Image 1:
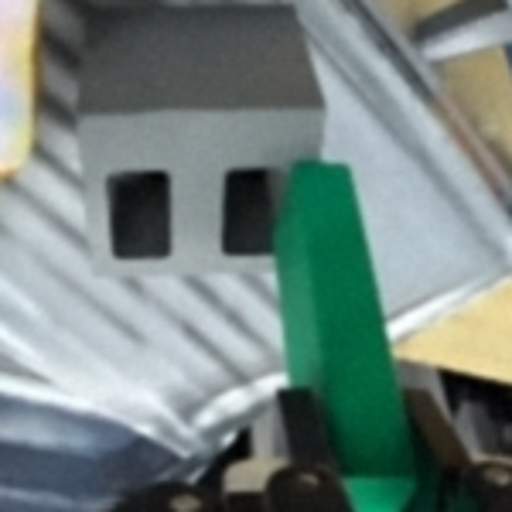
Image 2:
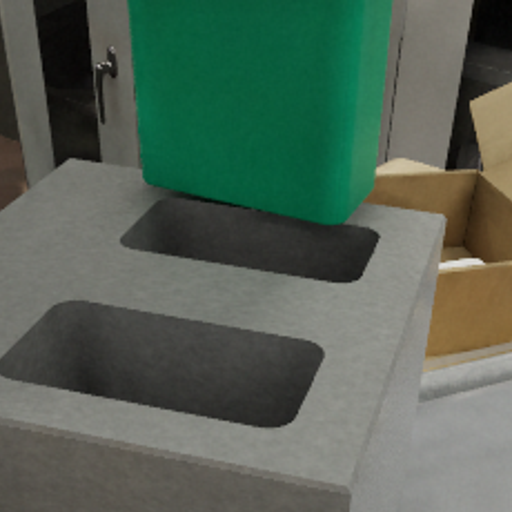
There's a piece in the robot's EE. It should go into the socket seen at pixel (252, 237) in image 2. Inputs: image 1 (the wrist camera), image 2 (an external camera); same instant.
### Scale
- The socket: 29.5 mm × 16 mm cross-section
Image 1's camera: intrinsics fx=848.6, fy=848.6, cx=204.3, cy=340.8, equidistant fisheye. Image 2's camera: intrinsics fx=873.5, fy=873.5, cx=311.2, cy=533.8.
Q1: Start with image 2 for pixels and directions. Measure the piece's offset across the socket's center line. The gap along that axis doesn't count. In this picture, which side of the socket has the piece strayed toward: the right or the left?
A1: It has strayed toward the right.
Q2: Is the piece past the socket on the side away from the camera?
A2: Yes
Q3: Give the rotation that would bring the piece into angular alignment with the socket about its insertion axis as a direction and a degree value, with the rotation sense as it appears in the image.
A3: anticlockwise 7 deg
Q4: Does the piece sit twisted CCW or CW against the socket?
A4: It sits twisted 7° CW.
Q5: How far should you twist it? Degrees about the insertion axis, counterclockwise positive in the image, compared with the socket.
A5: +7
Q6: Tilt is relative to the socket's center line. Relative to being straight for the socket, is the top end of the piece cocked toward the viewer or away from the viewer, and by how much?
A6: Toward the viewer, 2°
